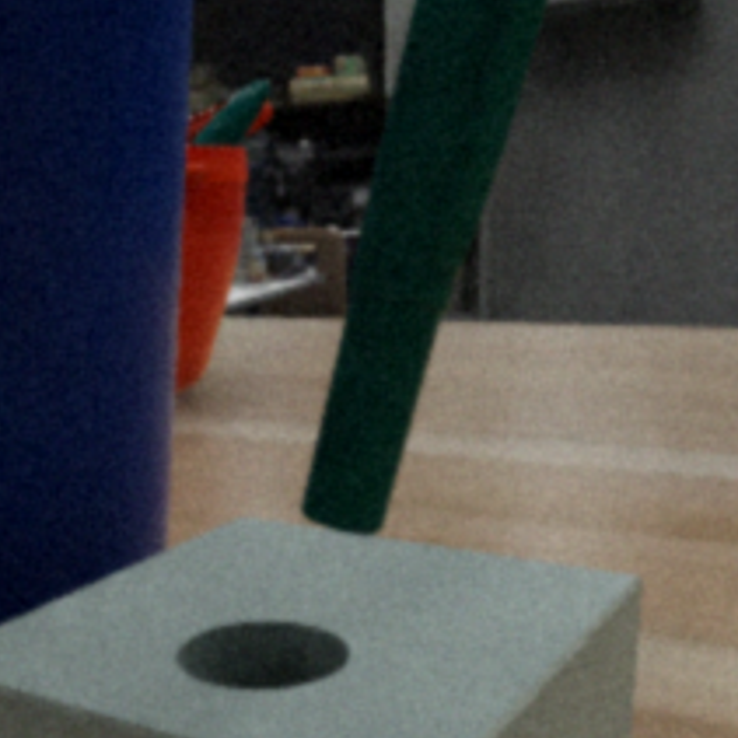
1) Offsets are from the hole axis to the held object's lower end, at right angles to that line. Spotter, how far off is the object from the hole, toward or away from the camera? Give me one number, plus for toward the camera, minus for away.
-2 mm
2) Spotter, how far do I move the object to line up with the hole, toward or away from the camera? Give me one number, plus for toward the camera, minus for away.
+2 mm
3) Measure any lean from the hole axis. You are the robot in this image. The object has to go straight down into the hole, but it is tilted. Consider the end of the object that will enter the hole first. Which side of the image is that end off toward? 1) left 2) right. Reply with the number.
1
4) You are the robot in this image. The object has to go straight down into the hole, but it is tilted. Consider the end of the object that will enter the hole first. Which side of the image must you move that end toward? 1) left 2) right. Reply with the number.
2
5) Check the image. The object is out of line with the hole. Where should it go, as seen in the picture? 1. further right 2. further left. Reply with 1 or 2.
2
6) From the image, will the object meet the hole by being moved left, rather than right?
Yes
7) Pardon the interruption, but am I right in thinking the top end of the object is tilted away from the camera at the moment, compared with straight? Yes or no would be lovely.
Yes
